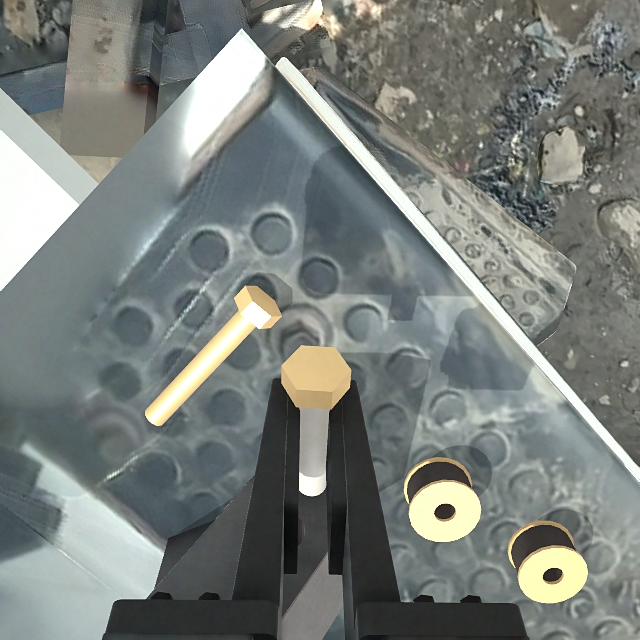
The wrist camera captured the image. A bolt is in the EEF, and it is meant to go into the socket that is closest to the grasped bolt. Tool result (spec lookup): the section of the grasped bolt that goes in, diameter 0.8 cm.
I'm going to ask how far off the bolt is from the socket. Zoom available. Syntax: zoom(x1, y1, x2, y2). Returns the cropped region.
zoom(190, 340, 410, 560)
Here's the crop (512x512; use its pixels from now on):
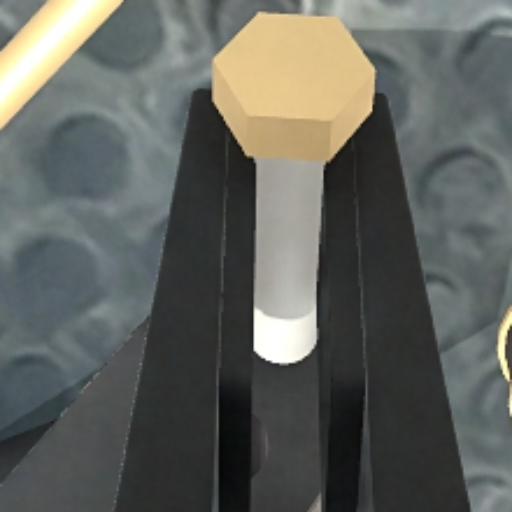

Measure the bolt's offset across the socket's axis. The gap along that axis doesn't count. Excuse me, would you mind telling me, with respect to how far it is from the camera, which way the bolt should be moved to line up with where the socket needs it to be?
Nearer the camera

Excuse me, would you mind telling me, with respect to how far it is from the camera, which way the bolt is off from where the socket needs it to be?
Too far from the camera

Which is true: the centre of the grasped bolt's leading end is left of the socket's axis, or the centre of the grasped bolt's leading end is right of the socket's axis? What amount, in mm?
7.6 mm right

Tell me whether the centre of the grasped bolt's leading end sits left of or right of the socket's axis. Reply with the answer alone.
Right

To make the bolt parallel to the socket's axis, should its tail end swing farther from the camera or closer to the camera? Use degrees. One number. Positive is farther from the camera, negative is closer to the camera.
5

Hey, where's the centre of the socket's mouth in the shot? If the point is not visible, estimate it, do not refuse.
(215, 444)

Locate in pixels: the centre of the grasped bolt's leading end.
(282, 335)

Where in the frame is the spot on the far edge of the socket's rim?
(217, 400)

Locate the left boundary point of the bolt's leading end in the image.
(248, 335)

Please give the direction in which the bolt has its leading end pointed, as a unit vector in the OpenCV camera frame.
[-0.03, 0.73, 0.68]

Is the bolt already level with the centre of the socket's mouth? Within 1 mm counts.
No

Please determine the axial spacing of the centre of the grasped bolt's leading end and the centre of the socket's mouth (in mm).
13.6

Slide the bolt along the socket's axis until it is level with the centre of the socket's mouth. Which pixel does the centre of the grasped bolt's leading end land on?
(279, 407)

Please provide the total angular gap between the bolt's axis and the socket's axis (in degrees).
5

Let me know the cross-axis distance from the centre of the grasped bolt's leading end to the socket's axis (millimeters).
9.4
